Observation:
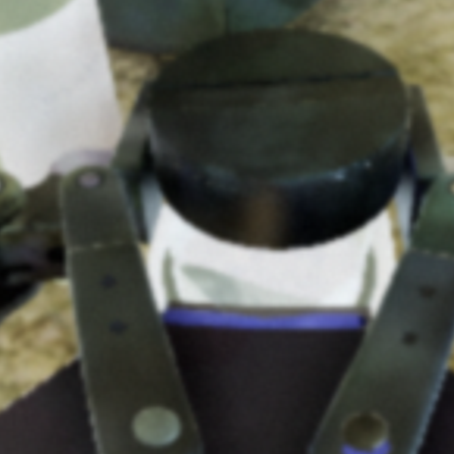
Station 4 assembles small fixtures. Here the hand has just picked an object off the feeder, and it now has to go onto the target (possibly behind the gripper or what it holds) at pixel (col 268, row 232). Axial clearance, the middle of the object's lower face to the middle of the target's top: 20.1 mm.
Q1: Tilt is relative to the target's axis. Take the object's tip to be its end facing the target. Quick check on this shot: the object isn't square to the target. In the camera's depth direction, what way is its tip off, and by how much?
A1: Toward the camera, 9°

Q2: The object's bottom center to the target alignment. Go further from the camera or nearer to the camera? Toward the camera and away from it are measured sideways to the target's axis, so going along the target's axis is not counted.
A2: Nearer

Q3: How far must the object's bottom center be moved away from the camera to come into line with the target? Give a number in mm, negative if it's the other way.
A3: -7

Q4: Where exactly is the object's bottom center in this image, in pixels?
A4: (279, 159)

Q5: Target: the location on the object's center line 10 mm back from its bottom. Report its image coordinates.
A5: (278, 125)

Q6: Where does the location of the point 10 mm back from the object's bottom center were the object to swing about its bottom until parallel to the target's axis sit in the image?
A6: (278, 130)

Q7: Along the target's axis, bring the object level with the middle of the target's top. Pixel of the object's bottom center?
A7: (279, 210)
